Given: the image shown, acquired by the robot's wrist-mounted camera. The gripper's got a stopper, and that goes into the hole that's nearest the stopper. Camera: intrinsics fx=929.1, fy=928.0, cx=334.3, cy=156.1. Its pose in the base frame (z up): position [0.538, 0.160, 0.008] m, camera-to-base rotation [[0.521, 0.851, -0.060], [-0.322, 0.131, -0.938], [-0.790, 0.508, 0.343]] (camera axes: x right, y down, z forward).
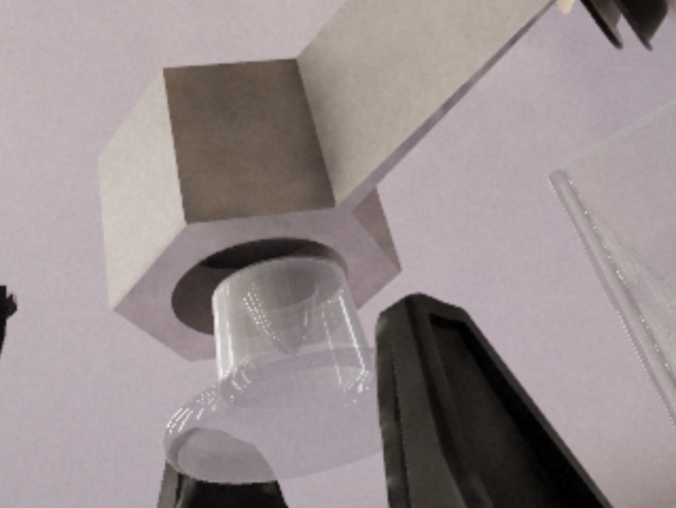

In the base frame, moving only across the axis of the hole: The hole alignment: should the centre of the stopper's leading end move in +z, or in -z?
+z

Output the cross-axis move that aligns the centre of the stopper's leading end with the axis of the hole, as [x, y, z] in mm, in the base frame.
[1.4, -1.8, 4.6]

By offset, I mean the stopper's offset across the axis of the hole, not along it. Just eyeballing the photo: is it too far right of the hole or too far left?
It's too far right.

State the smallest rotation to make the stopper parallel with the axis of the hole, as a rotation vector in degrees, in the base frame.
[-2, 2, 4]

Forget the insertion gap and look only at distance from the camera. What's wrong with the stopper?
Too close to the camera.

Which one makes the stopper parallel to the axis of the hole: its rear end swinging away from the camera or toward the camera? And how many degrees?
5° toward

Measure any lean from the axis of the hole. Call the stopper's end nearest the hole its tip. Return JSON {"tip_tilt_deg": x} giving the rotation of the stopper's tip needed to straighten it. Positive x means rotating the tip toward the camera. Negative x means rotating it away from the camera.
{"tip_tilt_deg": -5}

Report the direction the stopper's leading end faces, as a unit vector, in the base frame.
[-0.83, -0.55, -0.04]
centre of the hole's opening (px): (261, 290)
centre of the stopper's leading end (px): (278, 289)
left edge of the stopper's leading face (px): (212, 304)
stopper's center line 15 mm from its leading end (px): (298, 383)
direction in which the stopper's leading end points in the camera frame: [-0.22, -0.80, 0.55]
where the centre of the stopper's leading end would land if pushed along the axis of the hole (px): (275, 272)
